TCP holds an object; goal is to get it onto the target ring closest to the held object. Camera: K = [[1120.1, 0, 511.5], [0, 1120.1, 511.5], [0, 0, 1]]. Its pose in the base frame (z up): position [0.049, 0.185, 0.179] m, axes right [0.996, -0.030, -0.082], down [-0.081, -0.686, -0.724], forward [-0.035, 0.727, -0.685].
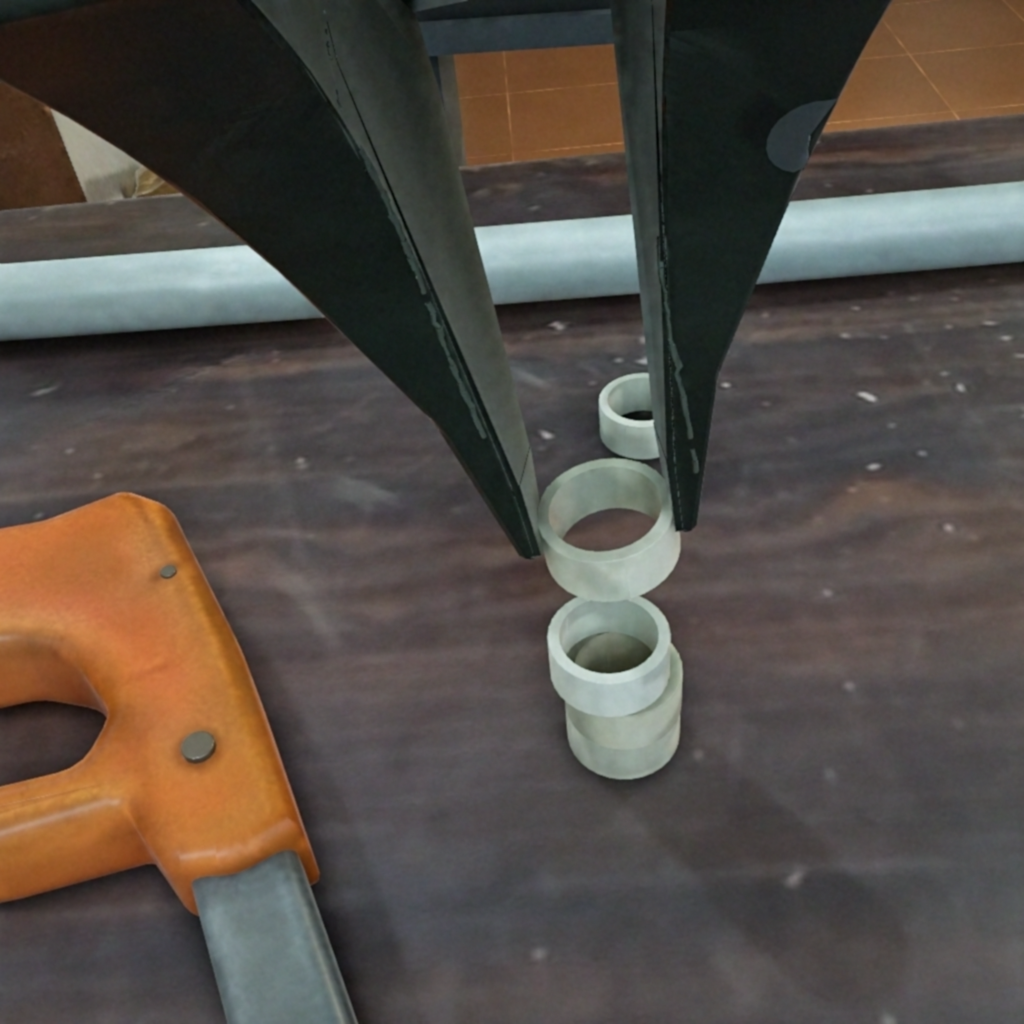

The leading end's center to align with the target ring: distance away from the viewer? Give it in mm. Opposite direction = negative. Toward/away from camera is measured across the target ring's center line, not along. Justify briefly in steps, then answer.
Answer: Leading end at [612, 548], target ring at [608, 634]
Gap along the axis ≈ 22.7 mm
Pushed straight on, it lands at [615, 641]
Its miss has a component of 7.4 px toward the viewer
Scale that way ≈ 4.49 px/mm
Offset = 7.4 / 4.49 = 1.6 mm
So: 1.6
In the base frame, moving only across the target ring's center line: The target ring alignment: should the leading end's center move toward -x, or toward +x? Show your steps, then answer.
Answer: Move to the right ≈ -1.1 mm, along [1.00, -0.07, 0.00]
Move away from the viewer ≈ 1.6 mm, along [0.07, 1.00, 0.00]
x: -1.1 × 1.0 + 1.6 × 0.07 = -1.0 mm
So: -x
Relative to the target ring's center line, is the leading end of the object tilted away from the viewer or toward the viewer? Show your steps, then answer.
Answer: Leading end at [612, 548]
10 mm back along its center line: [604, 506]
If it were straight, that would be at [611, 502]
The difference has a component of 3.6 px toward the viewer
At about 4.54 px/mm, that's 3.6 / 4.54 = 0.8 mm
Its top leans asin(0.8 / 10) = 5° that way, so its leading end points away from the viewer
So: away
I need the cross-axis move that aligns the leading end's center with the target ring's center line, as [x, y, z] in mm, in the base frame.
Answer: [-1.0, 1.7, 0.0]
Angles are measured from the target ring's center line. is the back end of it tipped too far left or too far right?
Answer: left
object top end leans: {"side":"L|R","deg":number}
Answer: {"side":"L","deg":6}
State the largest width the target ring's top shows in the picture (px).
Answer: 123 px
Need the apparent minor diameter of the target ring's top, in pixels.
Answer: 95 px
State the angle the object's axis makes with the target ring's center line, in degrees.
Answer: 8°
